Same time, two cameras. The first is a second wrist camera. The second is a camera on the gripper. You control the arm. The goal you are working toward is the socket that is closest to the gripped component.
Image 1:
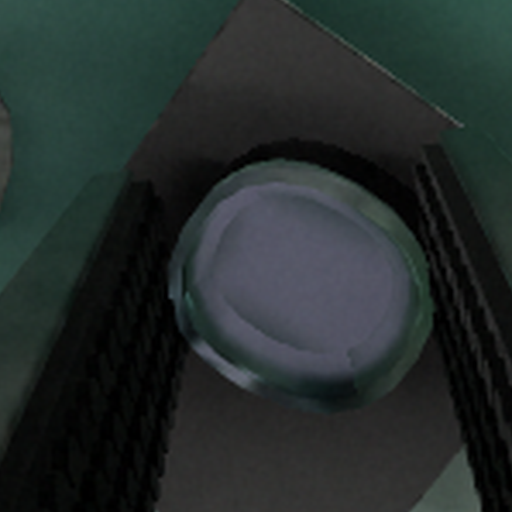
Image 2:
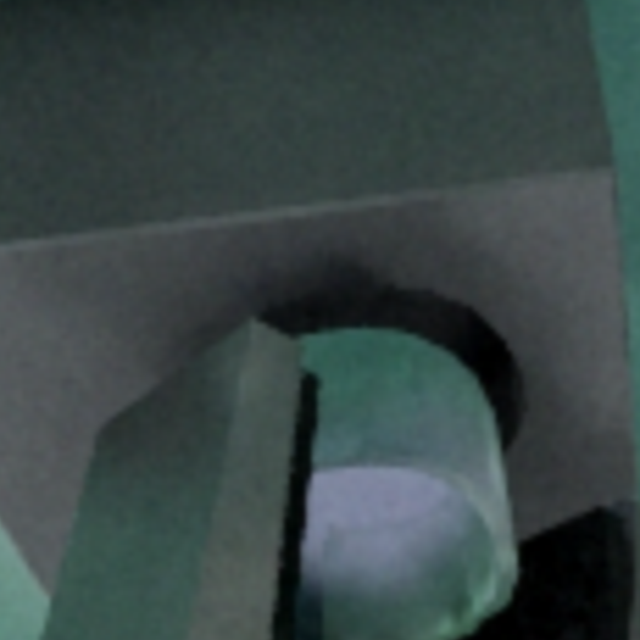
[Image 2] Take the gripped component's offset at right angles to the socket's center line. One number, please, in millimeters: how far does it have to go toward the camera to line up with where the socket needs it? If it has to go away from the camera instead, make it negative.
-1 mm

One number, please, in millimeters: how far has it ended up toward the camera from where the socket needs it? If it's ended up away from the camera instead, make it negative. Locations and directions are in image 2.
+1 mm

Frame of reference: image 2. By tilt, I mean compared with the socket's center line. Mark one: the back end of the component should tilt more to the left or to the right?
left

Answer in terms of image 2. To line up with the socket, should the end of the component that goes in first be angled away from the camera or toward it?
toward

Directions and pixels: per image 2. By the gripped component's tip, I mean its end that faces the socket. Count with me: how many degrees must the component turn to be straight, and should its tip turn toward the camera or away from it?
5 degrees, toward the camera.

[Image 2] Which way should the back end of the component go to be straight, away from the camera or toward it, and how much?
Away from the camera, 5 degrees.

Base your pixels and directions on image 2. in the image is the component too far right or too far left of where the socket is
too far left

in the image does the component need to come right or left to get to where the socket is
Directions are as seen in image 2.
right

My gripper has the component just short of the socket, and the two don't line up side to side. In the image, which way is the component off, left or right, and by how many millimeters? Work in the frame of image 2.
Left, 2 mm
